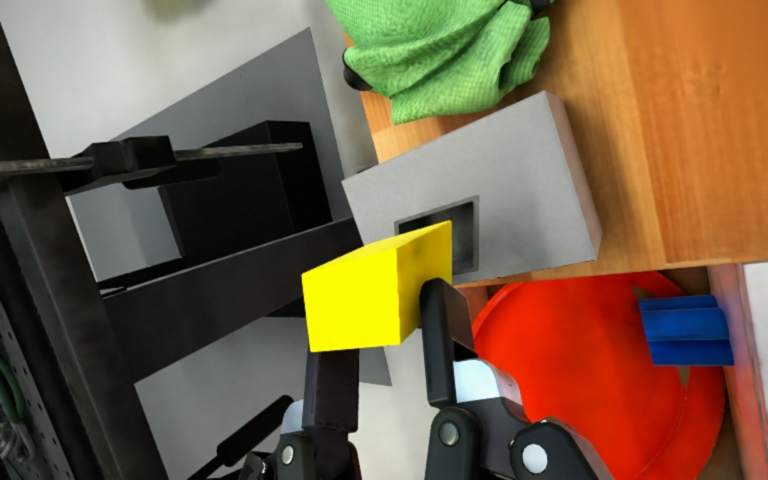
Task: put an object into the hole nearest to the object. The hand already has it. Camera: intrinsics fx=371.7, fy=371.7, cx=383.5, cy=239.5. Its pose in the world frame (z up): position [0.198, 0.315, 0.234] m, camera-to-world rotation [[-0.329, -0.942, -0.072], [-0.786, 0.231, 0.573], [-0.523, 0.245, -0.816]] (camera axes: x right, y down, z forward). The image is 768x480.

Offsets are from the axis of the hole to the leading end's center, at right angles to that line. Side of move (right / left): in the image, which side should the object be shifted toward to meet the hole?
Left
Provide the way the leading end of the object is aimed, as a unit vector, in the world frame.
[0.00, 0.00, -1.00]
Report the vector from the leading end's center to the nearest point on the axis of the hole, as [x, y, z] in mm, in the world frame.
[1.6, 3.3, 0.0]
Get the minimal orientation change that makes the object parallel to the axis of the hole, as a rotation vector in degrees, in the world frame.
[0, 0, 0]
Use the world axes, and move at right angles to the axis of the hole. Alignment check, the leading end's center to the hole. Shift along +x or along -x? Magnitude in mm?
+x, 1.6 mm
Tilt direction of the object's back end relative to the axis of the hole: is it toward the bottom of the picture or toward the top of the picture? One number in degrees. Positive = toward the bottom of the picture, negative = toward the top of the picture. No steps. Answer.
0
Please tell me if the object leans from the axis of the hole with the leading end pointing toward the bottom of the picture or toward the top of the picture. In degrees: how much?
0°
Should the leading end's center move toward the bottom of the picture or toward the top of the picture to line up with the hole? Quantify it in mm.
up, 0.2 mm
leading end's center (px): (408, 267)
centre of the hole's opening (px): (434, 244)
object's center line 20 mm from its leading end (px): (382, 285)
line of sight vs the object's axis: 34°
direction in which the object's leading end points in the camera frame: [0.52, -0.24, 0.82]
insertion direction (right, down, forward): [0.52, -0.24, 0.82]
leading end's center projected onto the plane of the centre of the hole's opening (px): (441, 246)
